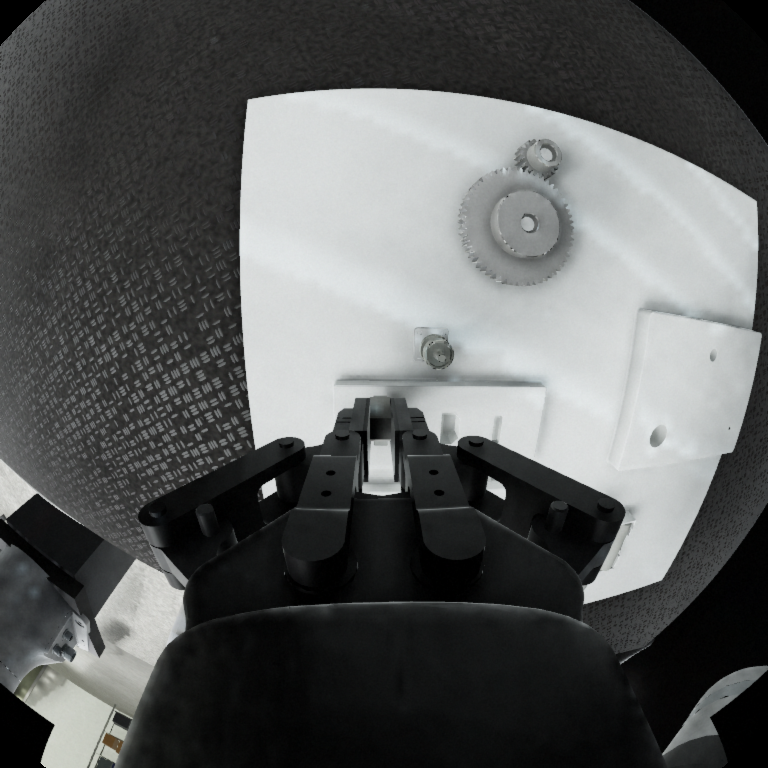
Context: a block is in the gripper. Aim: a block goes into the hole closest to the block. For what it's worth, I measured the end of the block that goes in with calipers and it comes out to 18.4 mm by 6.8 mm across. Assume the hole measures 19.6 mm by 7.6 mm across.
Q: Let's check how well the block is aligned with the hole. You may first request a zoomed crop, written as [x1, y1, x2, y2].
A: [320, 340, 450, 470]
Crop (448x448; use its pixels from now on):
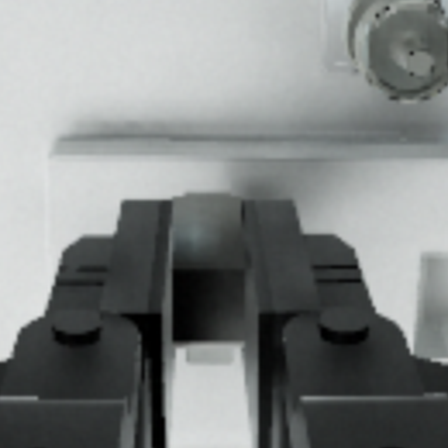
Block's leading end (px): (208, 253)
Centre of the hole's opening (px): (210, 308)
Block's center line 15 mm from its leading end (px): (208, 282)
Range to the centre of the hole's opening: 18.9 cm
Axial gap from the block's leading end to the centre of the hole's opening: 7.6 mm
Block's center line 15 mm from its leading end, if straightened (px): (207, 295)

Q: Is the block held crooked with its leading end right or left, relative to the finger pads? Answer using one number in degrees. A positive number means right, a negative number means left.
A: 0

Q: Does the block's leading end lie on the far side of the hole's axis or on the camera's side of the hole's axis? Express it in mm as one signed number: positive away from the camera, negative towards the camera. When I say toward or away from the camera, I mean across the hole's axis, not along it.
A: -12.3

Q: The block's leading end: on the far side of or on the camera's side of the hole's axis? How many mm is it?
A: Camera's side, 12.3 mm

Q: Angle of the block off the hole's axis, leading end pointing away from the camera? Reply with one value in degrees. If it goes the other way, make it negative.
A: 7

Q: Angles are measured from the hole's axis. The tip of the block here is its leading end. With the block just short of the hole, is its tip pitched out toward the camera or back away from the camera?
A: Back away from the camera
